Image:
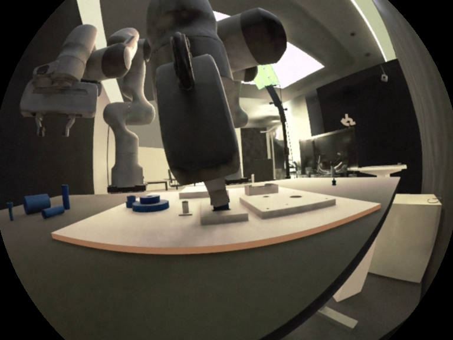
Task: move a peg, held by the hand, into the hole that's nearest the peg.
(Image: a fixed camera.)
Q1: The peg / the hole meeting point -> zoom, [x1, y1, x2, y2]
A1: [170, 150, 270, 250]
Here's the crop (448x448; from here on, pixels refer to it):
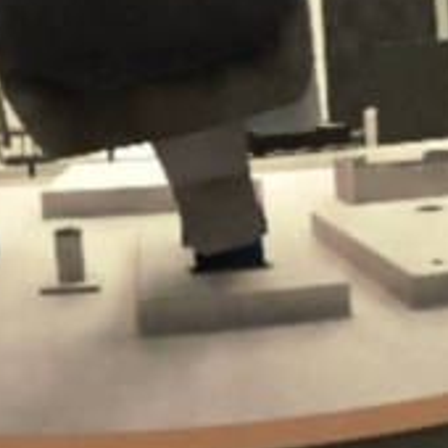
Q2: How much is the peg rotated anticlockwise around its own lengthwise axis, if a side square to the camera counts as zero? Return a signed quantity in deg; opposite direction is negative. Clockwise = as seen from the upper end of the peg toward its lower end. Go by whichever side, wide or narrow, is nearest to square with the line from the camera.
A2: 2
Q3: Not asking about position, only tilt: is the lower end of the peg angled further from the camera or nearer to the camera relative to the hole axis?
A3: Further
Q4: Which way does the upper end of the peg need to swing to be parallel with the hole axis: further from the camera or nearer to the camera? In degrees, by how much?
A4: 11° further
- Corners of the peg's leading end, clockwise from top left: (195, 262), (262, 254), (265, 263), (196, 271)
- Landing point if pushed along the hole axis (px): (230, 267)
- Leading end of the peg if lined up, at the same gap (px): (229, 263)
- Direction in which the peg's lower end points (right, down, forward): [0.08, 0.98, 0.18]
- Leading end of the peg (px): (229, 263)
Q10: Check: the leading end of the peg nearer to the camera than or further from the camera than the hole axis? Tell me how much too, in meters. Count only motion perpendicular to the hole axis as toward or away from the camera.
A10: Can't tell exactly from this view: probably between 0.0060 m nearer and 0.0070 m further. I'd look again from closer, or from another side.
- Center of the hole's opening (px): (229, 267)
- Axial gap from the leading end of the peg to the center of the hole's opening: 0.0012 m
